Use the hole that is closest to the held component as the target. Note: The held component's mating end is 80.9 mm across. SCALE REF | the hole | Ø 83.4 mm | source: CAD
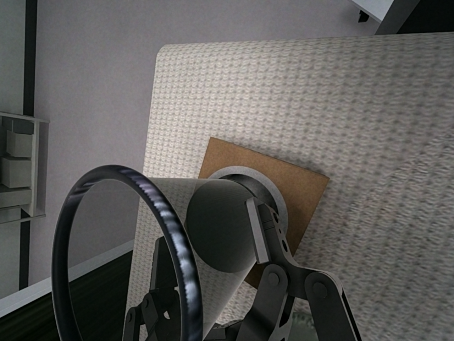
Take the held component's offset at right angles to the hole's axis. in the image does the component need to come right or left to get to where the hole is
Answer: right
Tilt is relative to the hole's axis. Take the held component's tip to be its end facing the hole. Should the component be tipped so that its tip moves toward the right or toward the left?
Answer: Its tip should move toward the left.
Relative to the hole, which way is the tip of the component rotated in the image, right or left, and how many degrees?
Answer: Right, 3 degrees
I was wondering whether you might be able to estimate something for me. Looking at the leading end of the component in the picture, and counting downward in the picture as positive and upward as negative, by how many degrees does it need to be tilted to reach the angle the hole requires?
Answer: -5°
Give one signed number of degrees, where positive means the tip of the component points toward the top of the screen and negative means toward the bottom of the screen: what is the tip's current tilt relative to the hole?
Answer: -5
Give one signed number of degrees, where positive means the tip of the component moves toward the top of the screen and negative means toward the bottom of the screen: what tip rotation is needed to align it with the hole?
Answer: 5
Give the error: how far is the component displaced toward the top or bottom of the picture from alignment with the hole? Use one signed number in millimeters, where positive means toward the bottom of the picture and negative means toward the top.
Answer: +2.0 mm
